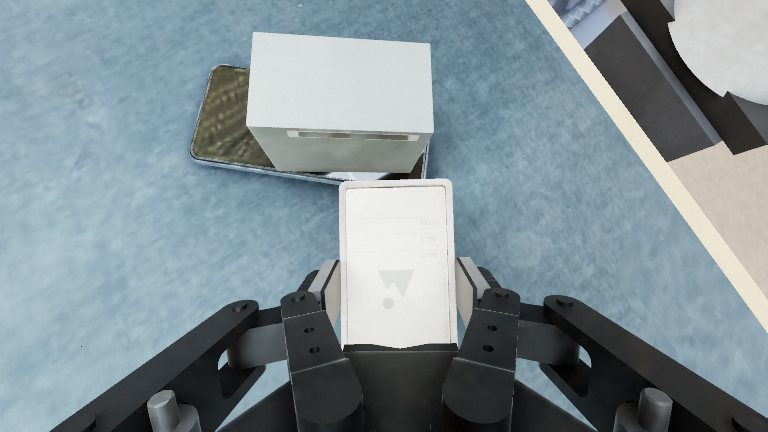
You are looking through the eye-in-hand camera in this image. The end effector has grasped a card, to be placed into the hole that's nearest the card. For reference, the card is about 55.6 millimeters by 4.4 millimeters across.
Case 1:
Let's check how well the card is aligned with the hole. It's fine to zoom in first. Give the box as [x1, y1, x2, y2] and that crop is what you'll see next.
[260, 80, 590, 410]
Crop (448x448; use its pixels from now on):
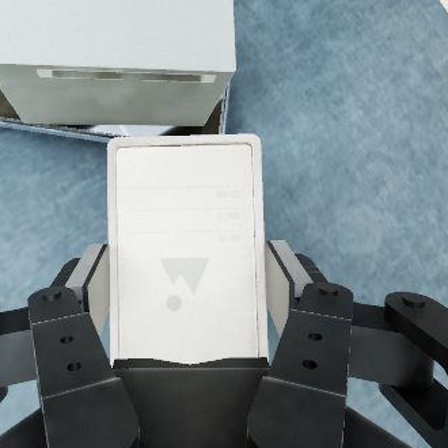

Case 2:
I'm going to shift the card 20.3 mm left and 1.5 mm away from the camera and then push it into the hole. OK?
No. Swing the card's back end 7.6 degrees towards the camera, pivoting on its leading end. Roll it 8.1 degrees clockwise, as seen from its back end. Then make that move, and slide it straight in.

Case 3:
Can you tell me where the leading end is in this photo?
(183,136)

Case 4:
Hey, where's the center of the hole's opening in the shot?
(128,76)

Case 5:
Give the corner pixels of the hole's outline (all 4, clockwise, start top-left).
(48,69), (204,75), (201,82), (51,77)

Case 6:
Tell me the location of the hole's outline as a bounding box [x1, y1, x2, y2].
[48, 69, 204, 82]

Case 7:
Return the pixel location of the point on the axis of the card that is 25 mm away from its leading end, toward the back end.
(184,204)

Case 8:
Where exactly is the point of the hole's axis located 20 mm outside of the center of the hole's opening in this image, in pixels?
(127,126)

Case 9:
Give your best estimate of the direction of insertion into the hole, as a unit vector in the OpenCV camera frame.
[-0.01, -0.98, 0.19]

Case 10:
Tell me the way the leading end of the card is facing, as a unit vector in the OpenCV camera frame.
[-0.02, -1.00, 0.05]

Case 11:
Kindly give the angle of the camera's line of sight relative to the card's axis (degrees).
80.6

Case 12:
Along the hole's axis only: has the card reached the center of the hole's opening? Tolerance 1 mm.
no

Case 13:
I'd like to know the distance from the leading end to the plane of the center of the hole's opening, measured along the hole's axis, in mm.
24.2

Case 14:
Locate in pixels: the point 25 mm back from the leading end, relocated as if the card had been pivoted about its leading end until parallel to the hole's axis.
(184,204)

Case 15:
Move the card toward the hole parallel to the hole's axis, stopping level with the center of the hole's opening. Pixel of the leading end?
(182,74)
